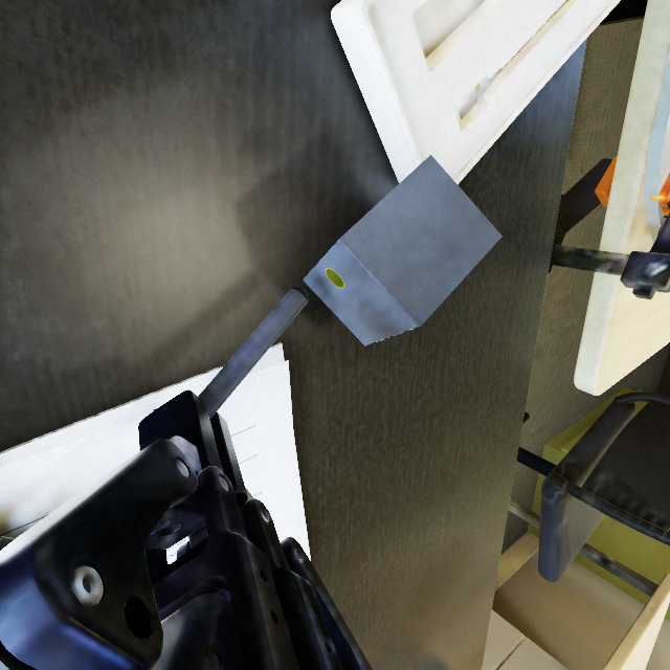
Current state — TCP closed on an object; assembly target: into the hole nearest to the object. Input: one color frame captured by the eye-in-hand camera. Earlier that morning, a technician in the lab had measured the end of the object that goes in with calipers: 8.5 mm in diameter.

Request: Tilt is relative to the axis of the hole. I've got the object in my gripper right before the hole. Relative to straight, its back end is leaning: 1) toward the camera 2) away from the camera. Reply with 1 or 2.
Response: 1
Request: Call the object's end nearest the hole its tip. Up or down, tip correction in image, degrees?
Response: Down 6°
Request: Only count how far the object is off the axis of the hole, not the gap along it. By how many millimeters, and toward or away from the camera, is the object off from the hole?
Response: 6.0 mm away from the camera.
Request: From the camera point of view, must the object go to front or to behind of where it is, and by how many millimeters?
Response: To front, 6.0 mm
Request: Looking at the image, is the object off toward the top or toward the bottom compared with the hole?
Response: It's off toward the top of the image.
